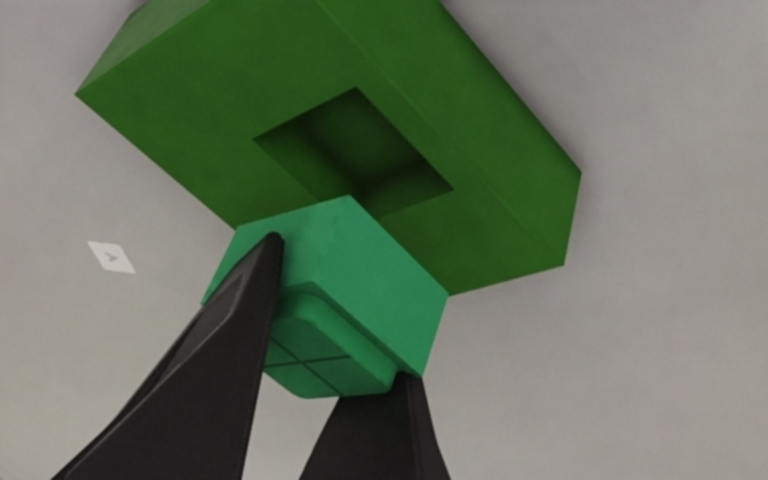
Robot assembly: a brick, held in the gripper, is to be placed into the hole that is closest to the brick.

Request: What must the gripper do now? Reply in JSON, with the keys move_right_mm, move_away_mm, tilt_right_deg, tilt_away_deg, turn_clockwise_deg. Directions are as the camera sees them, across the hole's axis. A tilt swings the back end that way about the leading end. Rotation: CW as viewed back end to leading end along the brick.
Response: {"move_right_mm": -5.6, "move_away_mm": 11.3, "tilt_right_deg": 1, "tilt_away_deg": -4, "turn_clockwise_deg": -3}
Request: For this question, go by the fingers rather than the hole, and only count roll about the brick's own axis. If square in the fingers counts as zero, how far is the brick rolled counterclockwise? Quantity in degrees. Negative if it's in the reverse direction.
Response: -9
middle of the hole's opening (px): (351, 164)
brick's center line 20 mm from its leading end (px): (308, 344)
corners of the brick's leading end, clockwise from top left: (237, 226), (349, 194), (449, 293), (336, 312)
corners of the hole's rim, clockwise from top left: (251, 139), (356, 86), (455, 189), (348, 228)
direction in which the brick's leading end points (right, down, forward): [0.30, -0.79, 0.54]
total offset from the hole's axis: 12.6 mm
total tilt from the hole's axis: 4°
